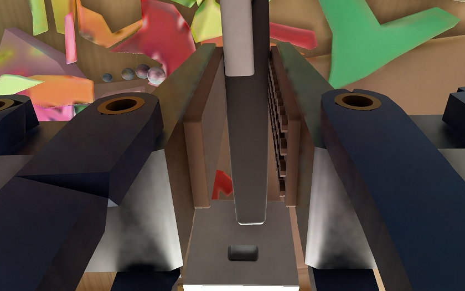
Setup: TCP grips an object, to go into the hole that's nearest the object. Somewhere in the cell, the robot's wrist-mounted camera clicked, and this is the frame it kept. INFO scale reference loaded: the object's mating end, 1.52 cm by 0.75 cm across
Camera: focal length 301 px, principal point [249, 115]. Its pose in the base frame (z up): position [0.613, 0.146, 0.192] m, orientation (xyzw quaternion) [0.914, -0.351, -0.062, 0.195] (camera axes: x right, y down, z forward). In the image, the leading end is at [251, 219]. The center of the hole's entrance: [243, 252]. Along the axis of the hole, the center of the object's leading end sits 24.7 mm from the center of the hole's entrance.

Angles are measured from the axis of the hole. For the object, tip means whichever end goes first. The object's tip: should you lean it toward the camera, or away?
toward
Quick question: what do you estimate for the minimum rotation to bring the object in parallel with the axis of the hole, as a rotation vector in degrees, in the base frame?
[-4, 5, -3]
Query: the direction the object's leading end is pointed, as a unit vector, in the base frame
[-0.61, -0.73, -0.30]
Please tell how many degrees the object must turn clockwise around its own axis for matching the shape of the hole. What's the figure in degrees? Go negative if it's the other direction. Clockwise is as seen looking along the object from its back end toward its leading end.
1
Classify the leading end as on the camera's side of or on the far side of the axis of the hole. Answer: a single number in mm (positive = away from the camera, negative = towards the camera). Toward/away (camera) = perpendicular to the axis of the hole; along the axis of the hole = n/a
4.2
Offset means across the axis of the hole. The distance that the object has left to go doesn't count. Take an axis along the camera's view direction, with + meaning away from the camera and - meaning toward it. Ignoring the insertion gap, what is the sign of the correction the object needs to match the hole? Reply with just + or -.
-
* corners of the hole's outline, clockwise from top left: [228, 244], [258, 245], [258, 261], [227, 260]
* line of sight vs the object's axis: 30°
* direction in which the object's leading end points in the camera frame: [0.02, 0.75, 0.66]
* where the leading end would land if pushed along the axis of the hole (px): [249, 246]
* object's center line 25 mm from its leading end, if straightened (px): [253, 186]
